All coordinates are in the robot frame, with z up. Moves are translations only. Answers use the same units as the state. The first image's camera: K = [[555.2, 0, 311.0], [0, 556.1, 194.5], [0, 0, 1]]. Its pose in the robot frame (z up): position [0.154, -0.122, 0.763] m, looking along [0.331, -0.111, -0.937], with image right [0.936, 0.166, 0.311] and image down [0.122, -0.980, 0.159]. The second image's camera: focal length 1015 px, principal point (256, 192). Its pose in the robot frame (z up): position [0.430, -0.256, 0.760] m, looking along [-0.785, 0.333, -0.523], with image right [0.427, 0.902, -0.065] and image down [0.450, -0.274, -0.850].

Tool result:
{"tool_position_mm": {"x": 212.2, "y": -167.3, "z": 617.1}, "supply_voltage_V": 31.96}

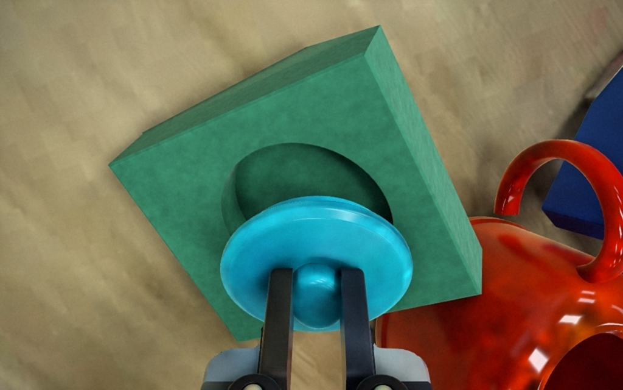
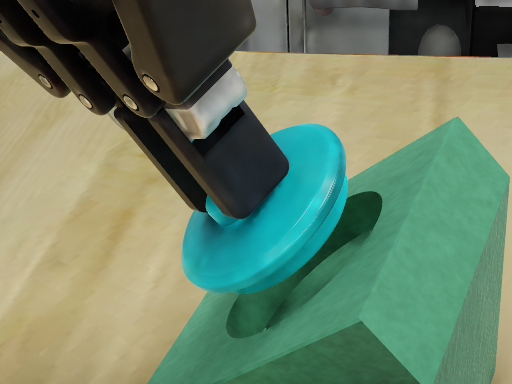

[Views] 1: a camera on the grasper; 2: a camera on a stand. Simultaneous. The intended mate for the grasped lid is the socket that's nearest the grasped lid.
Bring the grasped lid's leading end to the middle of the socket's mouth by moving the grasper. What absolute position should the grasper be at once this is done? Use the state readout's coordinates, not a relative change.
{"x": 212.2, "y": -161.0, "z": 601.7}

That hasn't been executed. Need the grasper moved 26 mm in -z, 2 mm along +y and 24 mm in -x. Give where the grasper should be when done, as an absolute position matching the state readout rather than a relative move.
{"x": 188.2, "y": -165.3, "z": 591.1}
